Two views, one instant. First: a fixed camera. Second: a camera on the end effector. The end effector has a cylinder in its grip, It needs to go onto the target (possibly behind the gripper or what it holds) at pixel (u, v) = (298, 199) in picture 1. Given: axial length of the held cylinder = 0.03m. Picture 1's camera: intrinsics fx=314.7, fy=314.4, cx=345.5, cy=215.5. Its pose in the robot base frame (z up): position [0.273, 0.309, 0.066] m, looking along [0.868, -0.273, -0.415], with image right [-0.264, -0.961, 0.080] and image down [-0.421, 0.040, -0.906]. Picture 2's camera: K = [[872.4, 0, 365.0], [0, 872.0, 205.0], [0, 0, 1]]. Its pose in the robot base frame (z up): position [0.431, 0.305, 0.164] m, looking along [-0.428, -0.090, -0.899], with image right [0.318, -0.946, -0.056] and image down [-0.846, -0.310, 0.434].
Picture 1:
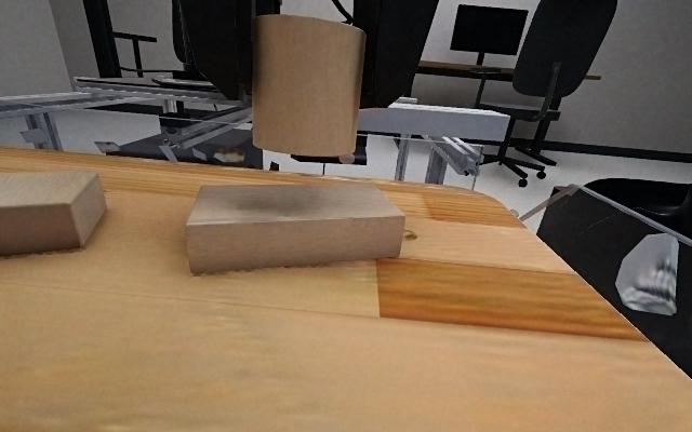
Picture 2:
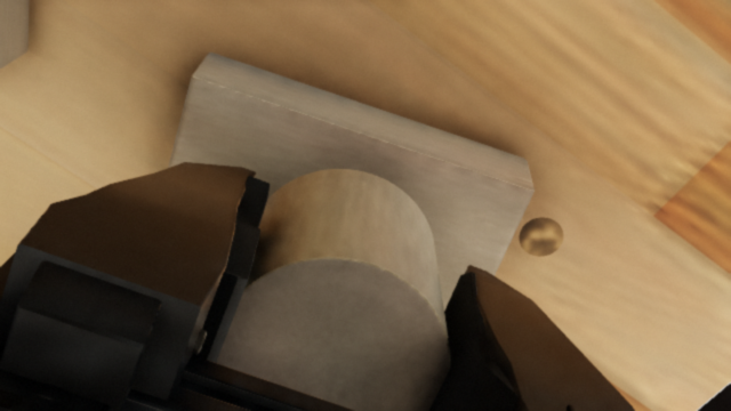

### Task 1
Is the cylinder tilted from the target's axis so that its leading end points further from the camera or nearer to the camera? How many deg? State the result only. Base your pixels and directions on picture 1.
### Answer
4 degrees nearer
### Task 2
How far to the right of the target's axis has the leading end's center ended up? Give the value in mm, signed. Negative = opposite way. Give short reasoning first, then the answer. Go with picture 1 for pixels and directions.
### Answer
Leading end at [305, 146], target at [298, 199]
Gap along the axis ≈ 16.3 mm
Pushed straight on, it lands at [303, 198]
Its miss has a component of 4.7 px to the right
Scale that way ≈ 3.23 px/mm
Offset = 4.7 / 3.23 = 1.5 mm
Answer: 1.5
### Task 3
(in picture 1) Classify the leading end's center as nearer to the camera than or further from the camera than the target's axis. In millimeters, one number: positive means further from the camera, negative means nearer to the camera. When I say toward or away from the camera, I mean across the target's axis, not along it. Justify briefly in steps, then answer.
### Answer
Picture 1: leading end at [305, 146], target at [298, 199]
Picture 2: leading end at [340, 256], target at [339, 209]
Let g be the gap along the axis, d the offset away from picture 1's camera, and s the offset to the right in picture 1
s ≈ 1.5 mm
In picture 1 it looks 15.4 mm out along the axis: 0.93 g + 0.37 d = 15.4
In picture 2 it looks 7.2 mm out along the axis: 0.45 g - 0.86 d + 0.26 s = 7.2
Solving: g = 16.3 mm, d = 0.6 mm
Answer: 0.6
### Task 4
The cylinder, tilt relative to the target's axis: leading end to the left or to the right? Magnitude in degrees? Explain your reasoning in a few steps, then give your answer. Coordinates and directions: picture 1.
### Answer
Leading end at [305, 146]
30 mm back along its center line: [310, 30]
If it were straight, that would be at [308, 28]
The difference has a component of 2.1 px to the right
At about 3.96 px/mm, that's 2.1 / 3.96 = 0.5 mm
Its tail end leans asin(0.5 / 30) = 1° that way, so its leading end points to the left
Answer: 1 degree left
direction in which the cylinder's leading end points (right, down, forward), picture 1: [-0.09, 0.93, 0.35]
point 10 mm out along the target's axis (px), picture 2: [334, 236]
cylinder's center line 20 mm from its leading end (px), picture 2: [335, 321]
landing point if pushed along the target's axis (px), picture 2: [348, 210]
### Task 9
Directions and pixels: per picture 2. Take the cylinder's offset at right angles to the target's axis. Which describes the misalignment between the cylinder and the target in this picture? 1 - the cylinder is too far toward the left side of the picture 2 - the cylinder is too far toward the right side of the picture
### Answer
2
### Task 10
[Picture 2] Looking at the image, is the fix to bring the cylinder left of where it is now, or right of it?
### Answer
The fix is to bring it left.
